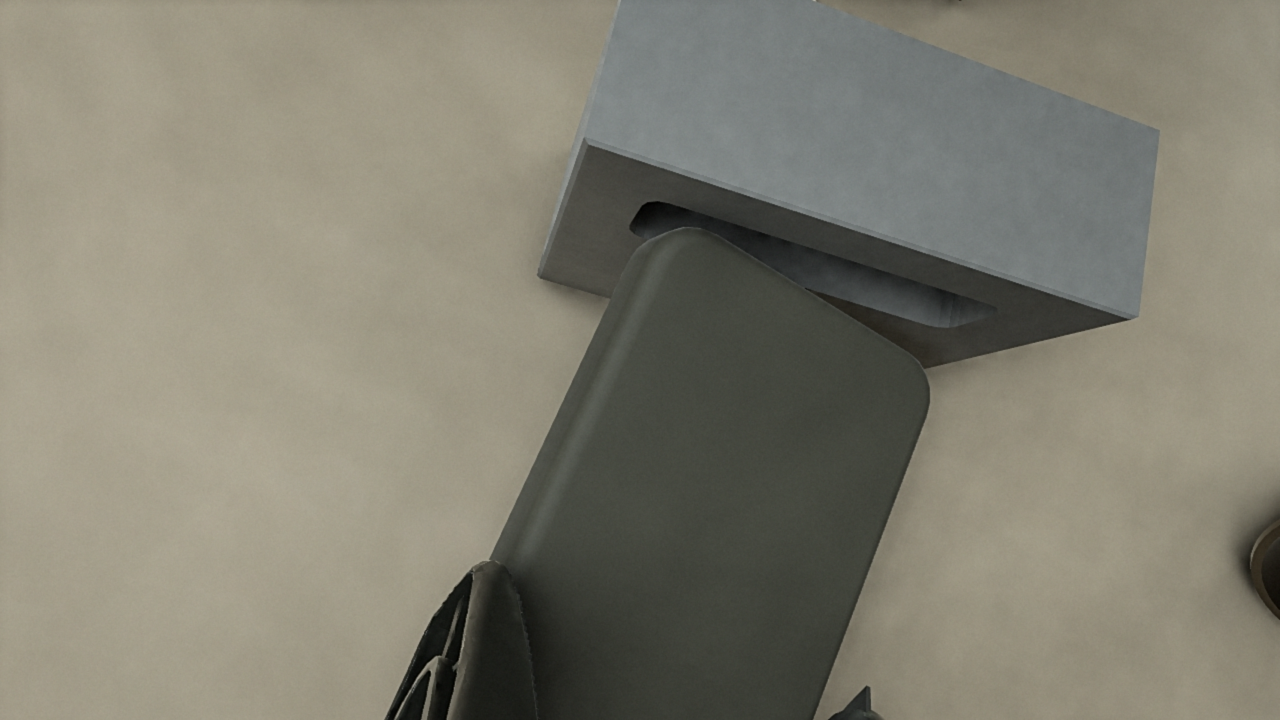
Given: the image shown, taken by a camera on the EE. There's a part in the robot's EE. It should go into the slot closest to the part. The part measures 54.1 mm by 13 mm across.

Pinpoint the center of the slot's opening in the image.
(811, 270)

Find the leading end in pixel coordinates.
(800, 297)

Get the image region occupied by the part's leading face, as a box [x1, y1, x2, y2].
[668, 219, 925, 363]

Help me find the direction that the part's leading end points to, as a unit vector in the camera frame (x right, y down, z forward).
[0.41, -0.90, 0.18]

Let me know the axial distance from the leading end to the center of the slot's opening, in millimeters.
3.9

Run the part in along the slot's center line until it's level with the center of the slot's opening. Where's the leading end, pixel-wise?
(805, 274)

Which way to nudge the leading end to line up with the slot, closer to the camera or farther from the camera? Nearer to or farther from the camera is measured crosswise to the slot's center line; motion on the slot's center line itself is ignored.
Closer

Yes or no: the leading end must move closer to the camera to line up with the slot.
Yes

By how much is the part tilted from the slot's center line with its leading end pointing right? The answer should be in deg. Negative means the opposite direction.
+11

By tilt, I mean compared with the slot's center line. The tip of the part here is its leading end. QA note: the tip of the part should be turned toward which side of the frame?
Left

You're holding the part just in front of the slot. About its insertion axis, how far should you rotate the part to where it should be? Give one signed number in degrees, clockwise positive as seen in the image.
-11°

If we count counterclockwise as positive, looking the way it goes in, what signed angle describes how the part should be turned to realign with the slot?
11°

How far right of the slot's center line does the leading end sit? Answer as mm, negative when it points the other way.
-0.8

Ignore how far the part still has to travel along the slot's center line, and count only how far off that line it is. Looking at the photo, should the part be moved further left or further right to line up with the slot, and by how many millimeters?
Further right, 0.8 mm

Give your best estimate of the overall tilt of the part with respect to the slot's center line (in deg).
11
